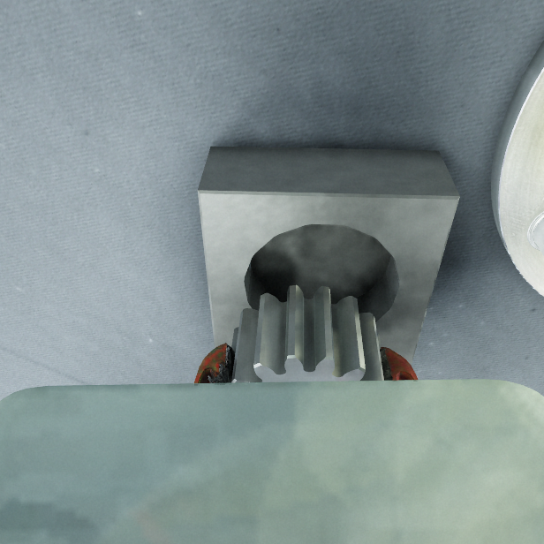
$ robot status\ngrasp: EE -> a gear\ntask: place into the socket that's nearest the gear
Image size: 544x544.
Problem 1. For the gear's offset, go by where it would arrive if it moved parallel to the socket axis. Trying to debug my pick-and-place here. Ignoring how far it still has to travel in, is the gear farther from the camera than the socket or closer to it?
Farther

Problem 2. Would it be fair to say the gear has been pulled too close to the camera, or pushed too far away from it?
pushed

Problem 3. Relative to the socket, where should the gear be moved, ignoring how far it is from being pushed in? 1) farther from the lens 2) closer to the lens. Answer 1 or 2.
2

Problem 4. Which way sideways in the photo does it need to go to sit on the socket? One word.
right

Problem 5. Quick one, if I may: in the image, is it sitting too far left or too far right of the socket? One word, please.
left

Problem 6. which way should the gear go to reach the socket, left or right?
right
